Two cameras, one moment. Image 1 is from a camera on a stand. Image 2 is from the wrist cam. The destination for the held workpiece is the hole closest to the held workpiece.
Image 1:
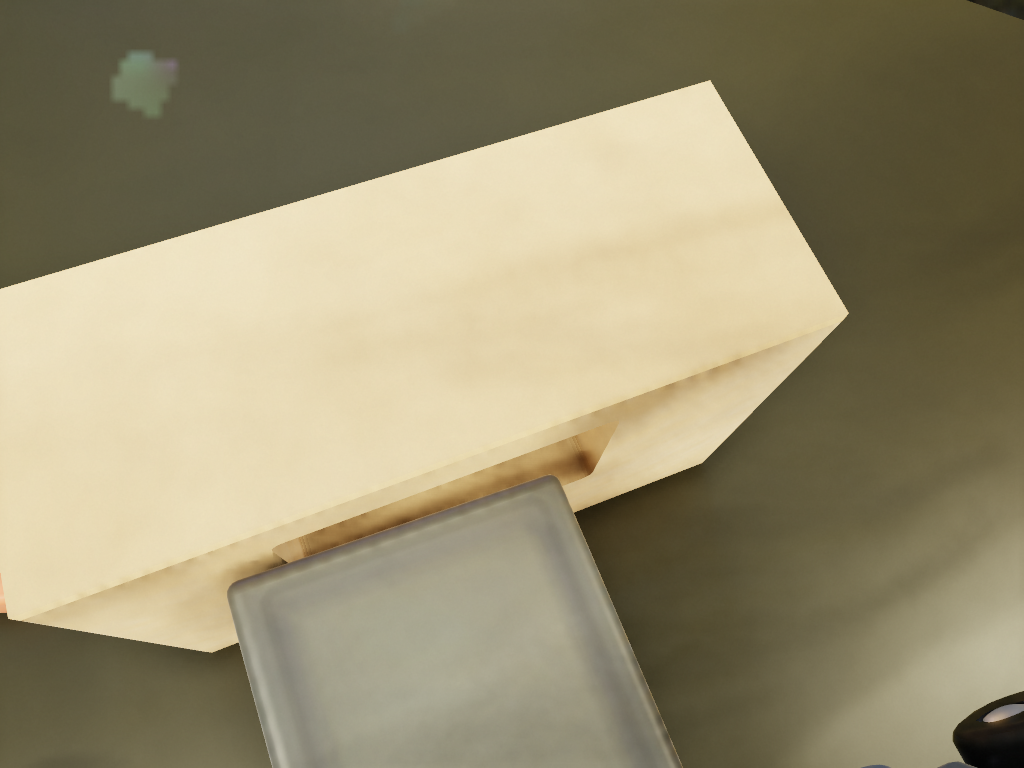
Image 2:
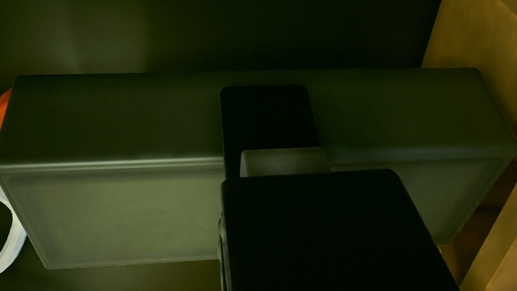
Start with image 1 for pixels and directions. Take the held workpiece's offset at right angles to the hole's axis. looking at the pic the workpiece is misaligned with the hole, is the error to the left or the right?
to the left
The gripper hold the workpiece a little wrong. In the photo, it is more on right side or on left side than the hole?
Left side
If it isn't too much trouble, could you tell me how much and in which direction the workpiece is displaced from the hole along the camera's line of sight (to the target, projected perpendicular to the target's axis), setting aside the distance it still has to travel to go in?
3.8 mm away from the camera
